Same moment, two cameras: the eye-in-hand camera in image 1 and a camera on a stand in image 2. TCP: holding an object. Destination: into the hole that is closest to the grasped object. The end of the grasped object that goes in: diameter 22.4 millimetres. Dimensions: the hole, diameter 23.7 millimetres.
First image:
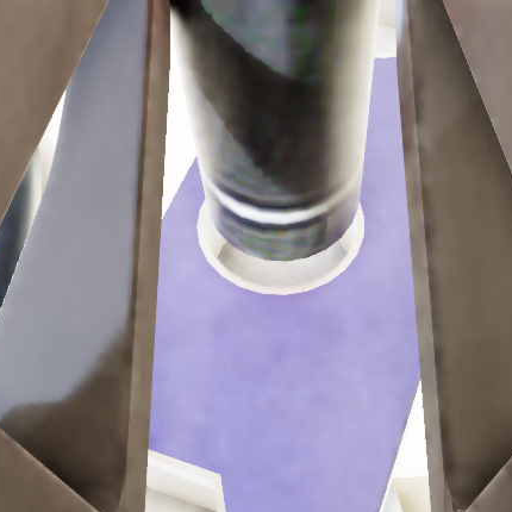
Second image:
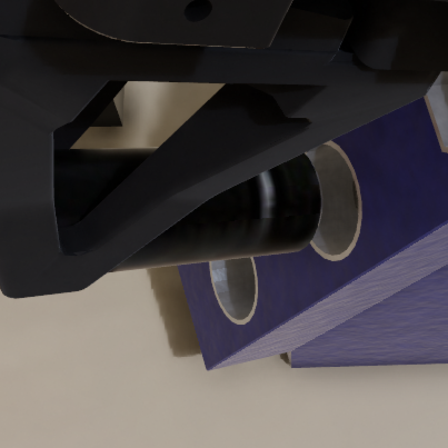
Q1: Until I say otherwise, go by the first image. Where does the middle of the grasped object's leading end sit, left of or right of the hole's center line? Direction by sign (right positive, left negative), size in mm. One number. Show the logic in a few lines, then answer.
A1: Leading end at (283,199), hole at (280,222)
Gap along the axis ≈ 8.1 mm
Pushed straight in, it lands at (283,230)
Its miss has a component of 3.0 px right
Scale that way ≈ 6.39 px/mm
Offset = 3.0 / 6.39 = 0.5 mm
So: 0.5

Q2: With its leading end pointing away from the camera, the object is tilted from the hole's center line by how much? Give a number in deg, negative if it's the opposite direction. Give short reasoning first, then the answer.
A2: Leading end at (283,199)
30 mm back along its center line: (275,64)
If it were straight, that would be at (278,44)
The difference has a component of 18.6 px closer to the camera
At about 6.05 px/mm, that's 18.6 / 6.05 = 3.1 mm
Its tail end leans asin(3.1 / 30) = 6° that way, so its leading end points farther from the camera
So: 6

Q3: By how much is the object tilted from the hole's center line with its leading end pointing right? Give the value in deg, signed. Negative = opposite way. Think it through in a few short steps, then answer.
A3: Leading end at (283,199)
30 mm back along its center line: (275,64)
If it were straight, that would be at (278,44)
The difference has a component of 3.2 px left
At about 8.51 px/mm, that's 3.2 / 8.51 = 0.4 mm
Its tail end leans asin(0.4 / 30) = 1° that way, so its leading end points right
So: 1

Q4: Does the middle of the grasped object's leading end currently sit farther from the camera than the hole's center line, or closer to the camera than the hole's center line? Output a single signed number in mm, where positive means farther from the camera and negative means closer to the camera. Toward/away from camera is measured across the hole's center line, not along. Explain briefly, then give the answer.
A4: The first image: leading end at (283,199), hole at (280,222)
The second image: leading end at (295,198), hole at (326,200)
Let g be the gap along the axis, d the offset away from the first image's camera, and s the offset to the right in the first image
s ≈ 0.5 mm
In the first image it looks 3.5 mm out along the axis: 0.58 g + 0.81 d = 3.5
In the second image it looks 6.4 mm out along the axis: 0.85 g + 0.41 d + 0.33 s = 6.4
Solving: g = 8.0 mm, d = -1.4 mm
So: -1.4
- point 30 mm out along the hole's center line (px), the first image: (275,84)
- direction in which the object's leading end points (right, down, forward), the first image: [0.02, 0.43, 0.90]
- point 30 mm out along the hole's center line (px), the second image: (197,218)
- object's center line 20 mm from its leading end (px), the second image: (210,203)
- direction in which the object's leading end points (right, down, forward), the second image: [0.76, -0.09, 0.64]
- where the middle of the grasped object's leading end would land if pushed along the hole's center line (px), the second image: (328,193)

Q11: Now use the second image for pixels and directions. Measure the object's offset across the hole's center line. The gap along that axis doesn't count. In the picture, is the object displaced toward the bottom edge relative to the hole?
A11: No

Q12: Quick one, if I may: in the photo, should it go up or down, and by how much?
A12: Down, 1.4 mm
